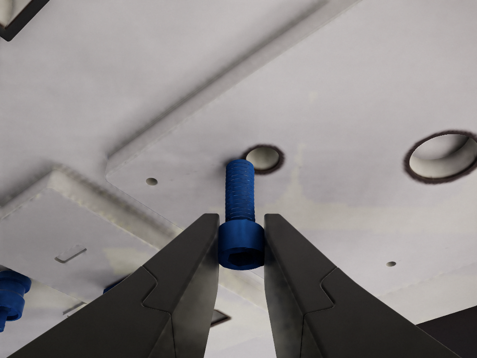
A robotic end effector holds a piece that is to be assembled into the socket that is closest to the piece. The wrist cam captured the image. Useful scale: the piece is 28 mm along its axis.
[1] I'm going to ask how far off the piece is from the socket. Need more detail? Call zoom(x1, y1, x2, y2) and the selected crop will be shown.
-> zoom(170, 100, 340, 270)
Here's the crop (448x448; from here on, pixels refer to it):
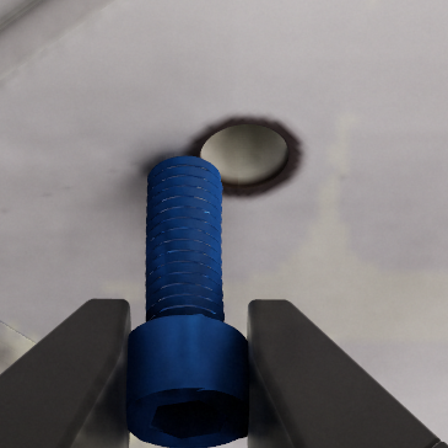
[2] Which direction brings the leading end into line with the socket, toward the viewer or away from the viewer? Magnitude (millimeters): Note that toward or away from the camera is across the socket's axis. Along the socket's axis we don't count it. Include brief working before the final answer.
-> Leading end at (184, 178), socket at (244, 157)
Gap along the axis ≈ 1.2 mm
Pushed straight in, it lands at (184, 170)
Its miss has a component of 12.3 px away from the viewer
Scale that way ≈ 6.55 px/mm
Offset = 12.3 / 6.55 = 1.9 mm
Answer: Toward, 1.9 mm
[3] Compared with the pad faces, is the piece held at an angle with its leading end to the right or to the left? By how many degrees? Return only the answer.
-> Left, 1 degree
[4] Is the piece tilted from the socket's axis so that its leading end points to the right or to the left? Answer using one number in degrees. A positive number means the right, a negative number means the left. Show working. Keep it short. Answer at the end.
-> Leading end at (184, 178)
20 mm back along its center line: (186, 346)
If it were straight, that would be at (182, 335)
The difference has a component of 3.6 px to the right
At about 10.48 px/mm, that's 3.6 / 10.48 = 0.3 mm
Its rear end leans asin(0.3 / 20) = 1° that way, so its leading end points to the left
Answer: -1
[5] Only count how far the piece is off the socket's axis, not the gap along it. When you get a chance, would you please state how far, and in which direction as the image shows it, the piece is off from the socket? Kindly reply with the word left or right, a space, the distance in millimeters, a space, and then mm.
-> left 6.2 mm
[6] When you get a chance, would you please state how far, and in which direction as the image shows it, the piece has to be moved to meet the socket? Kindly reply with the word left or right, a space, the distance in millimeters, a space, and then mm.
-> right 6.2 mm
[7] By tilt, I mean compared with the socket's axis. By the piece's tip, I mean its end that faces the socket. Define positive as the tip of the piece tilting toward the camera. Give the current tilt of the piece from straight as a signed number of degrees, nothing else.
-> 6
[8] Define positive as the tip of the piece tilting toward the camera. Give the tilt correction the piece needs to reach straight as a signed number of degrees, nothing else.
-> -6
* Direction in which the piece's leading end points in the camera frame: [-0.01, -0.81, 0.58]
